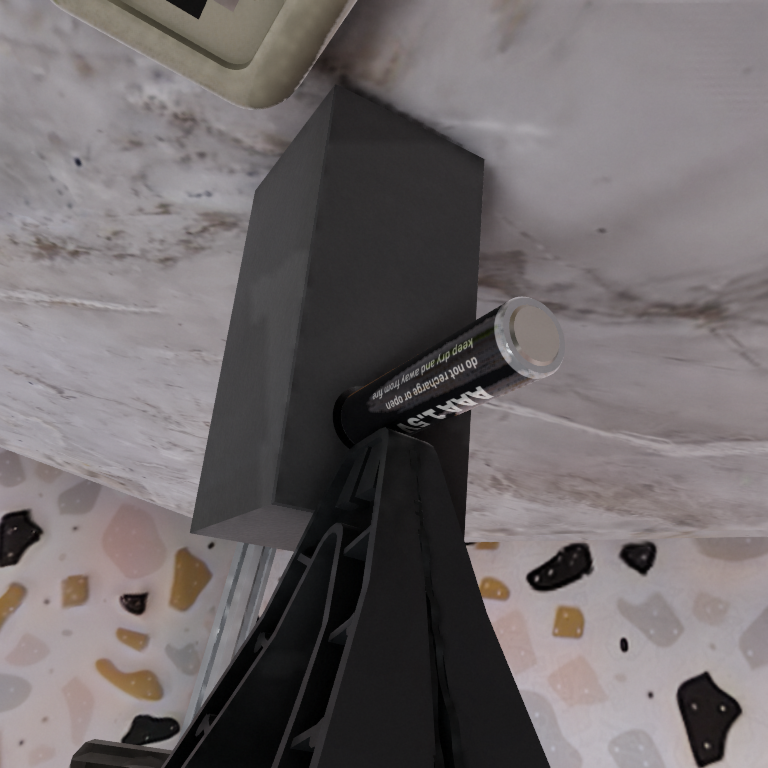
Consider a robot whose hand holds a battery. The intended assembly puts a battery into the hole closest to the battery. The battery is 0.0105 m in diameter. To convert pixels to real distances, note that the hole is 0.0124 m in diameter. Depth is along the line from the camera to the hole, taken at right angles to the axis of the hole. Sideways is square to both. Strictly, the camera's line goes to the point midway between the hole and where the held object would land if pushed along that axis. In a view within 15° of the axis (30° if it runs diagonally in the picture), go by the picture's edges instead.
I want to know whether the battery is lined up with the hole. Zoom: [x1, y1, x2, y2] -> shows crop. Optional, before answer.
[250, 290, 470, 510]
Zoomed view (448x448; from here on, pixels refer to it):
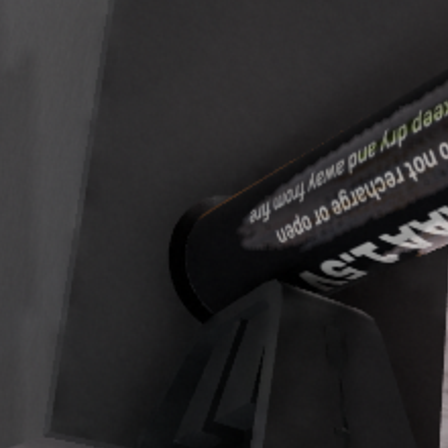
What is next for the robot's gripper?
Move the battery 1.6 mm away from the camera. Then slide it straight in.
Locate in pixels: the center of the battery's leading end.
[230, 269]
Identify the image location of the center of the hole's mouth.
[232, 265]
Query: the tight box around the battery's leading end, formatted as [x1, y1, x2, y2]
[177, 213, 281, 327]
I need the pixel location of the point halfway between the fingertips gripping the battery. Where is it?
[278, 314]
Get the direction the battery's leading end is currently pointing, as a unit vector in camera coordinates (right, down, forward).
[-0.50, 0.29, 0.82]
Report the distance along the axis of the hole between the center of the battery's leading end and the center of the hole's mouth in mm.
1.8 mm
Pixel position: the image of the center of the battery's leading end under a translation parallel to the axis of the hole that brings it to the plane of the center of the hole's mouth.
[220, 274]
